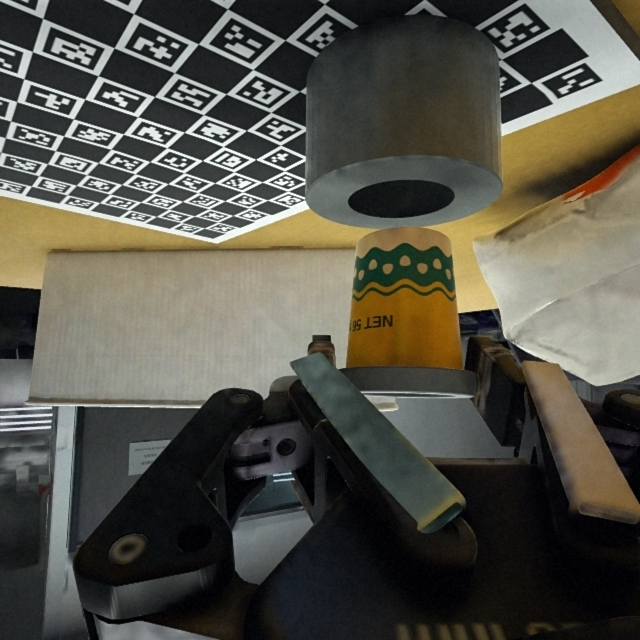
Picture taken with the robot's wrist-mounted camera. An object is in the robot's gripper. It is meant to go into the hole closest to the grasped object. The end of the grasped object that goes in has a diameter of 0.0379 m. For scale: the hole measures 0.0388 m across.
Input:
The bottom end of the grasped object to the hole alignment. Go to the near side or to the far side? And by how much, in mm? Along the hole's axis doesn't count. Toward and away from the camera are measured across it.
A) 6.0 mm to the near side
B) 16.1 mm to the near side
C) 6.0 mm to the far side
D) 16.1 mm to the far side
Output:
A
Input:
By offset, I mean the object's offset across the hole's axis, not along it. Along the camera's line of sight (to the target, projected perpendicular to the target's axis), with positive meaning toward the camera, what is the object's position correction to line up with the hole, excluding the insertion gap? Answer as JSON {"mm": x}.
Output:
{"mm": 6.0}
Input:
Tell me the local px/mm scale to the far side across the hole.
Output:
1.0
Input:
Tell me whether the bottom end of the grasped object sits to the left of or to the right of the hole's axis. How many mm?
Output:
0.8 mm right
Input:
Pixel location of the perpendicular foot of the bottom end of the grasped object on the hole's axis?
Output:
(400, 240)
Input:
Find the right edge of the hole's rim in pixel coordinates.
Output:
(454, 198)
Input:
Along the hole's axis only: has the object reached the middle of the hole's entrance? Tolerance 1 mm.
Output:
No
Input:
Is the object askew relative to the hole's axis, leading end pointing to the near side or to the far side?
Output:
Far side
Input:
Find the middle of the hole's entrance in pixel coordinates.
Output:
(400, 201)
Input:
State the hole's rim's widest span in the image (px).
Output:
107
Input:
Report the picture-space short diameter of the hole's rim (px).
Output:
38
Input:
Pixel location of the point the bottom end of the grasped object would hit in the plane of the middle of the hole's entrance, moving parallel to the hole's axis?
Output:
(402, 206)
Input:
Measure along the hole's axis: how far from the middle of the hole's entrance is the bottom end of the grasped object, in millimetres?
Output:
15.0 mm
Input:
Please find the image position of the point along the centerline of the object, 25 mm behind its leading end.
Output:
(402, 308)
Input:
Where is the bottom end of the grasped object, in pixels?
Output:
(402, 244)
